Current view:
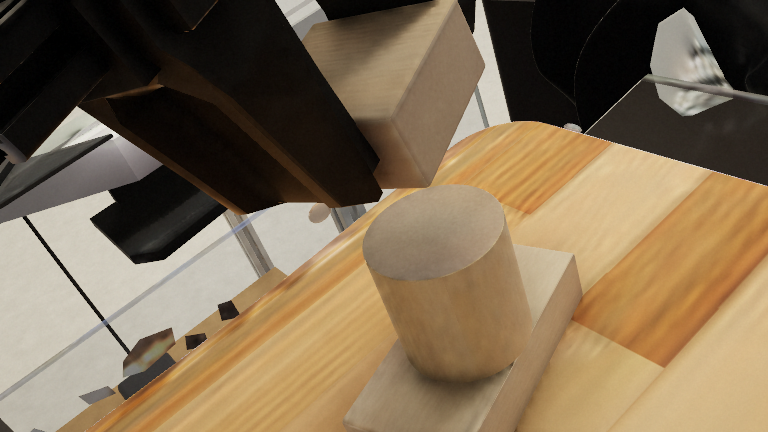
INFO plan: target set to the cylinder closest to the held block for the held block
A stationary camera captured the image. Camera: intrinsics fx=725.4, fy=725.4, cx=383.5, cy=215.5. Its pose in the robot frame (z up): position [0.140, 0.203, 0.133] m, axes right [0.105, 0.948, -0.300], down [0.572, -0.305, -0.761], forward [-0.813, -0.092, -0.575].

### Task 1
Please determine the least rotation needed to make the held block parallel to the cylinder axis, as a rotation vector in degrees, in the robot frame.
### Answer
[-8, -5, 0]
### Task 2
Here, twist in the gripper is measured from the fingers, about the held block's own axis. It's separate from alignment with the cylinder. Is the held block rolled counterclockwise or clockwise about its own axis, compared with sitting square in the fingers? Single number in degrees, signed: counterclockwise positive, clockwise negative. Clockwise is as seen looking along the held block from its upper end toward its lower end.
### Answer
0
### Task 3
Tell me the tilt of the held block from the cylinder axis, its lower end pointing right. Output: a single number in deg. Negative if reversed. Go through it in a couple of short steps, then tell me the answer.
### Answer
Lower end at (383, 130)
10 mm back along its center line: (358, 85)
If it were straight, that would be at (365, 80)
The difference has a component of 8.6 px left
At about 6.05 px/mm, that's 8.6 / 6.05 = 1.4 mm
Its upper end leans asin(1.4 / 10) = 8° that way, so its lower end points right
Final answer: +8
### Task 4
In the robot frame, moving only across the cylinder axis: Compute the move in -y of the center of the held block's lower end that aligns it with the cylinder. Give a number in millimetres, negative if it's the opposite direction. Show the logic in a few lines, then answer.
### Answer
Move right ≈ 2.3 mm, along [-0.05, 1.00, 0.00]
Move away from the camera ≈ 3.9 mm, along [-1.00, -0.05, 0.00]
y: 2.3 × 1.0 + 3.9 × -0.05 = 2.1 mm
Final answer: -2.1
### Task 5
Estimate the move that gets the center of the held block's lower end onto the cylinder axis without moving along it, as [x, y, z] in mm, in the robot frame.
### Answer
[-4.0, 2.0, 0.0]
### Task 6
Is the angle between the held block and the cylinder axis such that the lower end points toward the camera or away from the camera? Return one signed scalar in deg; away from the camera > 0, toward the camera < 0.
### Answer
+4
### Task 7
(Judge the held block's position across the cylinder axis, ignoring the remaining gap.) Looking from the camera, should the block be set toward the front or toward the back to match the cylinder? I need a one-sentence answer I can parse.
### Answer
It should be set toward the back.
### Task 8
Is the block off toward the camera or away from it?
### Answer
toward
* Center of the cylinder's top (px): (431, 228)
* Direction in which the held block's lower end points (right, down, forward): [0.42, 0.66, 0.62]
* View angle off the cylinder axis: 53°
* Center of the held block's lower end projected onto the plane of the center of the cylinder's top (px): (424, 244)
